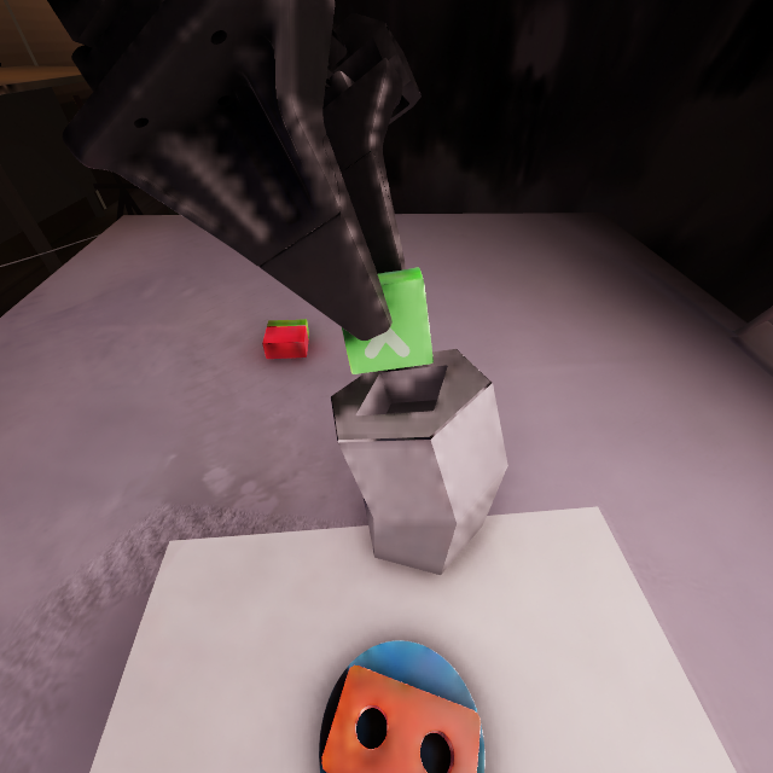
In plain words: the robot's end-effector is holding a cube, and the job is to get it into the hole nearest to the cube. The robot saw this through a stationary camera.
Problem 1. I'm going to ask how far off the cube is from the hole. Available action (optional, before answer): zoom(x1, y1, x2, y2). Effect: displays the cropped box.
zoom(290, 200, 520, 430)
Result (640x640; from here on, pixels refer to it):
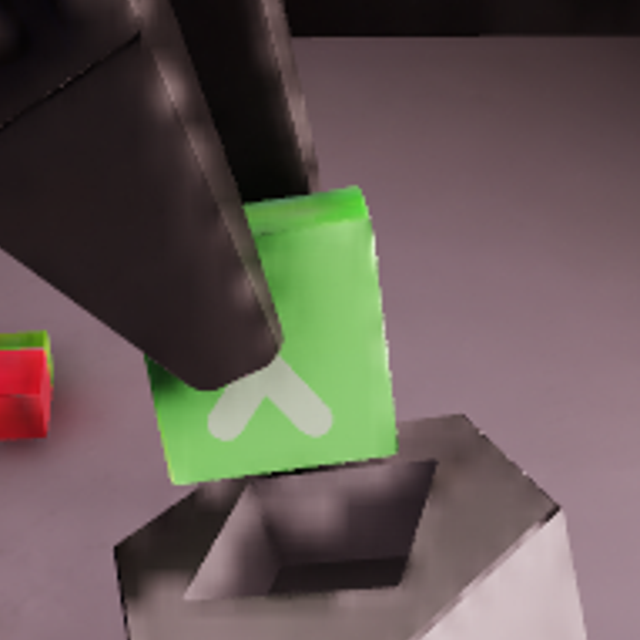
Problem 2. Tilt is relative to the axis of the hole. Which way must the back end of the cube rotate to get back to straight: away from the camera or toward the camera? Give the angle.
Toward the camera, 5°
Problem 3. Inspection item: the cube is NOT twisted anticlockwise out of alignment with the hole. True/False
False
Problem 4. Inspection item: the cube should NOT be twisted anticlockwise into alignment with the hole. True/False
True
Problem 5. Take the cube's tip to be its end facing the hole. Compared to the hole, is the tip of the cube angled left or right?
Left.
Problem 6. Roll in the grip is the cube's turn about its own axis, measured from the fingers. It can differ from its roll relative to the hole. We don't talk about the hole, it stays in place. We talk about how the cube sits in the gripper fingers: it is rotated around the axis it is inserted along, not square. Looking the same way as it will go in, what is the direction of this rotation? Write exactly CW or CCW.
CCW
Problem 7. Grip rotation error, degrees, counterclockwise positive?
+13°
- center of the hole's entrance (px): (315, 527)
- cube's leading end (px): (286, 432)
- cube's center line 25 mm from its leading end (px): (254, 235)
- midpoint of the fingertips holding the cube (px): (276, 333)
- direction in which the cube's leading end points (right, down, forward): [0.16, 0.90, 0.41]
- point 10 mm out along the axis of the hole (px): (294, 464)
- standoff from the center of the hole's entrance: 15 mm
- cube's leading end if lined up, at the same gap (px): (284, 431)
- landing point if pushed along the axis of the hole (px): (318, 528)
